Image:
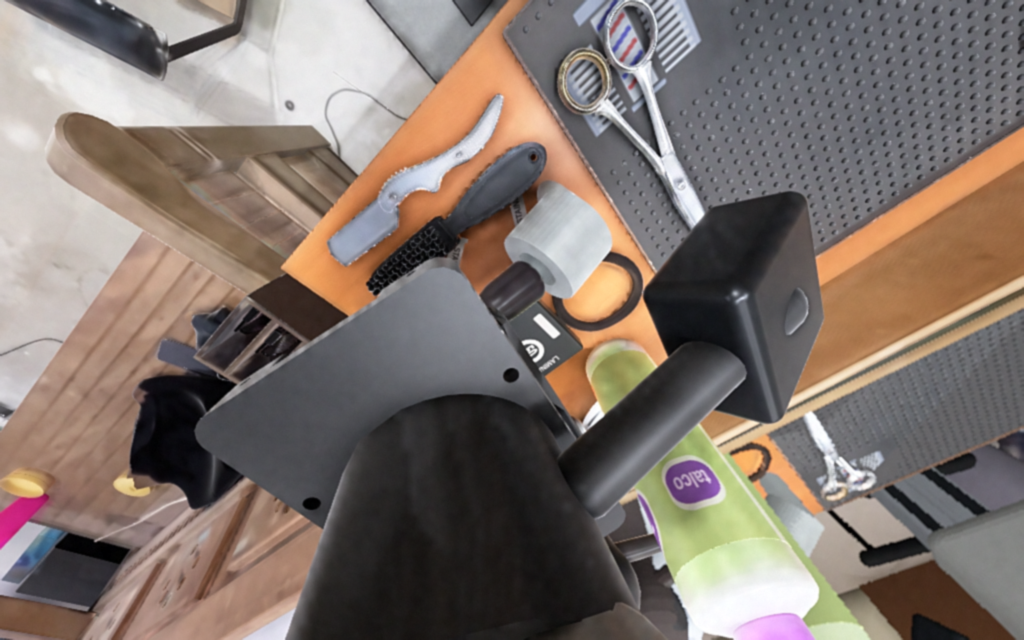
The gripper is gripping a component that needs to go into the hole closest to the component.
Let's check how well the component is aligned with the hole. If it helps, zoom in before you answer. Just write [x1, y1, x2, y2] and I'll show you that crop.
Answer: [470, 210, 580, 320]
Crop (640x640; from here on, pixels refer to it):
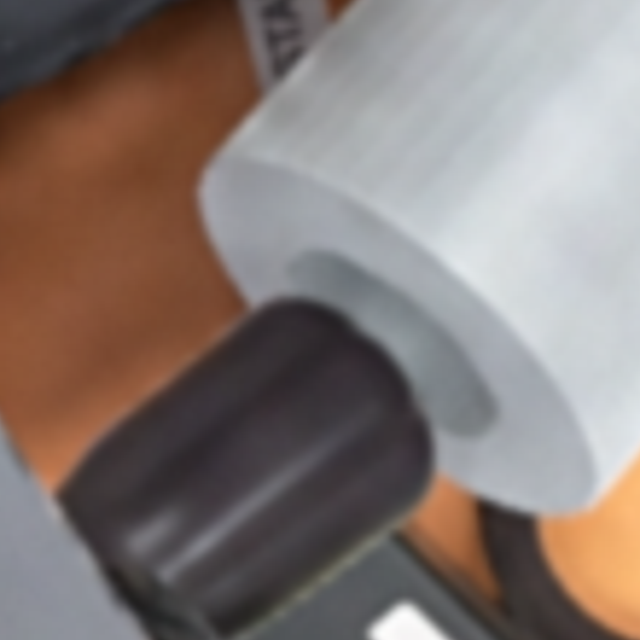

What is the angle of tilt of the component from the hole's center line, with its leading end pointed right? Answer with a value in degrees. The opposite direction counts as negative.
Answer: 10.7

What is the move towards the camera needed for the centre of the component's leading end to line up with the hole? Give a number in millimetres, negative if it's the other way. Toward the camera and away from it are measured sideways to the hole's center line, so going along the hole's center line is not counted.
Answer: 0

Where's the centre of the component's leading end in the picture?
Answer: (378, 376)

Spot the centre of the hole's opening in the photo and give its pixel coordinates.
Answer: (392, 346)

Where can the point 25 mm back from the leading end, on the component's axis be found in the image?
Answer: (180, 531)

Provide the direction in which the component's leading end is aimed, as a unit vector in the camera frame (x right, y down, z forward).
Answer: [0.76, -0.61, 0.21]

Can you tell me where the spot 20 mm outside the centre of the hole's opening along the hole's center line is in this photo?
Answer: (261, 498)

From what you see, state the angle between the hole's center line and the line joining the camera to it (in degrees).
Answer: 70.5 degrees

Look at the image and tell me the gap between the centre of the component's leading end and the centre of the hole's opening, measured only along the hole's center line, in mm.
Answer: 3 mm

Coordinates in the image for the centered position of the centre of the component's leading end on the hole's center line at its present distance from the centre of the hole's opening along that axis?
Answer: (371, 371)

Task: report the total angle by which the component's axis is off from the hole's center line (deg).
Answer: 10.9 degrees
